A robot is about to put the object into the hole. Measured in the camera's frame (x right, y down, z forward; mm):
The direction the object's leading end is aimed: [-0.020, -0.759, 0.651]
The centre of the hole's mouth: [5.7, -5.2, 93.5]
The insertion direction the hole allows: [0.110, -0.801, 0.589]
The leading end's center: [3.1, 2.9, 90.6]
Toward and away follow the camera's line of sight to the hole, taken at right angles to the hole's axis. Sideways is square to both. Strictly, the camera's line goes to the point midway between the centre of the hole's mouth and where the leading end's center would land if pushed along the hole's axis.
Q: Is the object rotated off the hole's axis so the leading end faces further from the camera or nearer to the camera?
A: Further
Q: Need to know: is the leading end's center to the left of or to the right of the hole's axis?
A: Left
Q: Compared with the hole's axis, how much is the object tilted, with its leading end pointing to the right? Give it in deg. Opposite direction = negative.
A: -7
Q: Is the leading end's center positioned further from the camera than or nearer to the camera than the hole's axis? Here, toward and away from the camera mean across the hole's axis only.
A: Further
